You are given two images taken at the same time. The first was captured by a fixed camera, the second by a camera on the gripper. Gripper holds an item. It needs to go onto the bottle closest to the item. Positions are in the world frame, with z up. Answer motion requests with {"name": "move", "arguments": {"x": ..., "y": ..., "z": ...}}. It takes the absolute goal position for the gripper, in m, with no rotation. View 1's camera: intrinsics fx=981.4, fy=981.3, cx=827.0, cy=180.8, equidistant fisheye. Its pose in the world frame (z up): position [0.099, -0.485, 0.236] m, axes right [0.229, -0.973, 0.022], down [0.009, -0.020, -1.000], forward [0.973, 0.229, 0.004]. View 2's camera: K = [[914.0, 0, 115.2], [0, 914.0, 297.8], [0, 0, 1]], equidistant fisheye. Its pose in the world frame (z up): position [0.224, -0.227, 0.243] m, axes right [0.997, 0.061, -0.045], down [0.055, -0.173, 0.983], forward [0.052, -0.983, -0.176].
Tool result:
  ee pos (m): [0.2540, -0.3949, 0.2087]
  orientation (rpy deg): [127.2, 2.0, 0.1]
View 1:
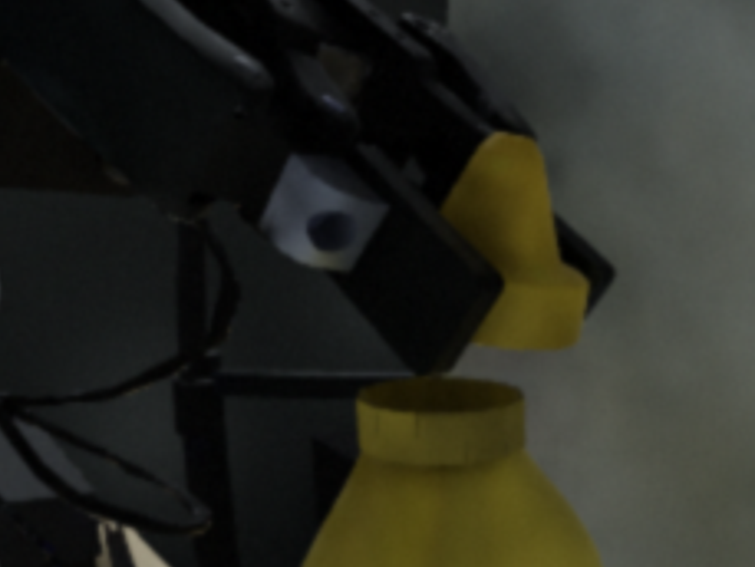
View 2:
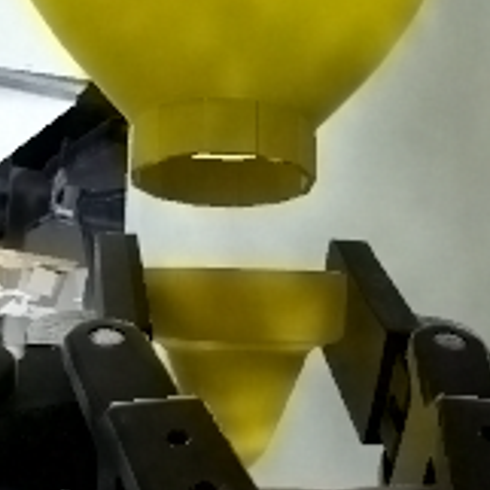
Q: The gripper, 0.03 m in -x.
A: {"name": "move", "arguments": {"x": 0.2240, "y": -0.3949, "z": 0.2087}}
